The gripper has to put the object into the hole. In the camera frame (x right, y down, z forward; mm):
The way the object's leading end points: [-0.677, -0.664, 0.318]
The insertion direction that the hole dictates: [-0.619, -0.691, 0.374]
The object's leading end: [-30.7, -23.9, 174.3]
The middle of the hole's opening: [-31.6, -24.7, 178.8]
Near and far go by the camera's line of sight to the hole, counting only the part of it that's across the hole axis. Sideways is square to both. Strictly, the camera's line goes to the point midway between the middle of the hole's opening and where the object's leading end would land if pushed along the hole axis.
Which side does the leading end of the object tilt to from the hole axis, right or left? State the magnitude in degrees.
left, 4°
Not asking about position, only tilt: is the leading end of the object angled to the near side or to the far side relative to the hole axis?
near side
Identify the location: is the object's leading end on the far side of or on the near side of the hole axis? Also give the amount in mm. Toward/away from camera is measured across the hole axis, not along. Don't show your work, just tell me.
near side, 4 mm
